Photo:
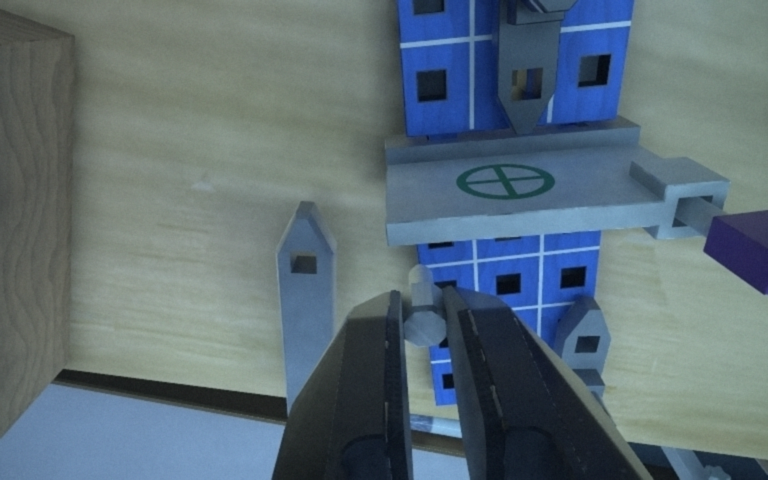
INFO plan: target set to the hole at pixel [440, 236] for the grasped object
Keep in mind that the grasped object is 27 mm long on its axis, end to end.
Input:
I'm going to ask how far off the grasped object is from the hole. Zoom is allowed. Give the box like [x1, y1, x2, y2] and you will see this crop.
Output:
[300, 140, 510, 350]
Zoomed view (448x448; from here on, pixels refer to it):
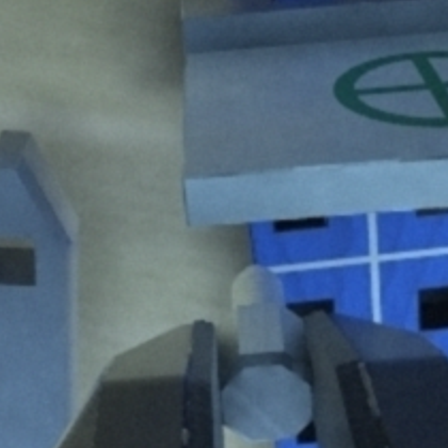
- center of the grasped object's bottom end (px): (256, 278)
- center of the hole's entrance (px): (299, 206)
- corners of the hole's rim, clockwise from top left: (271, 186), (323, 180), (326, 225), (275, 231)
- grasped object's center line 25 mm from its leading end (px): (265, 392)
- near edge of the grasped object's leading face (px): (253, 260)
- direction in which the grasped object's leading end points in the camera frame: [0.04, -0.41, 0.91]
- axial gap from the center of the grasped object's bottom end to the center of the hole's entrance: 26 mm
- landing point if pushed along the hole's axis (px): (246, 186)
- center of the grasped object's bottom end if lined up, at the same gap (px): (318, 300)
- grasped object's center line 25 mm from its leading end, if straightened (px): (269, 407)
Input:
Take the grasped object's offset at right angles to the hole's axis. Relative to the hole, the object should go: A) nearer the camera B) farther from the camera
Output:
B
